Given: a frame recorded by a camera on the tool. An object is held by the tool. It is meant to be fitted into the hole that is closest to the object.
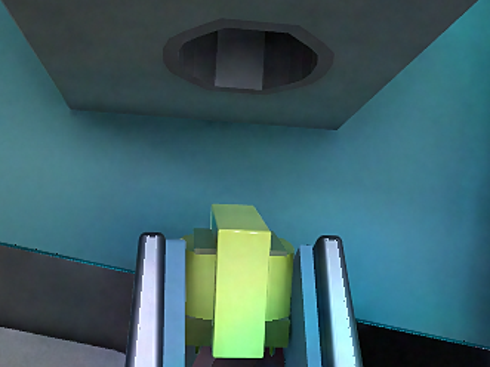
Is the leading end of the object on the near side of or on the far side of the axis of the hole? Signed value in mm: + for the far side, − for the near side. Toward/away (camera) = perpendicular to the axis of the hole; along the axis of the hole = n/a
2
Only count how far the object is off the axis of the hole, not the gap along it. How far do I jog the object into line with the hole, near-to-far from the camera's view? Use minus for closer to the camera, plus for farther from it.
-2 mm
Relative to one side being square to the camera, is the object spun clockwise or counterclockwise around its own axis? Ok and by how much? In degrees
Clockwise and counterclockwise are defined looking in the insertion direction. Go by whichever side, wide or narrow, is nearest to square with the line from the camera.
clockwise, 5°
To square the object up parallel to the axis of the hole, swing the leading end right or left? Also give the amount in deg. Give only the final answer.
0°
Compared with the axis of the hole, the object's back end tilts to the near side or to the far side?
far side
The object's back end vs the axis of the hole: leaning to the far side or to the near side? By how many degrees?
far side, 15°
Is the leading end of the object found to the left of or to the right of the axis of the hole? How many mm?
0 mm
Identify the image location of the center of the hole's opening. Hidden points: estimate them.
x=246, y=63
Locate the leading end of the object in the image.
x=238, y=215
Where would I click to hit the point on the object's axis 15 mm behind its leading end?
x=233, y=301
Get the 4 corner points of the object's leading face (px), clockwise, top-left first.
x=211, y=203, x=254, y=204, x=271, y=231, x=218, y=229
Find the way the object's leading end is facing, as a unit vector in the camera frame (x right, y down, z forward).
[0.05, -0.97, -0.24]
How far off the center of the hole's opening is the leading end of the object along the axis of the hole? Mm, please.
25 mm
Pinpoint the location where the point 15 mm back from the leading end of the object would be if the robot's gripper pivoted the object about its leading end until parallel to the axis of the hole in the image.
x=233, y=305
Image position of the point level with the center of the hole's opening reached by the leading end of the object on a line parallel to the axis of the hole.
x=246, y=67
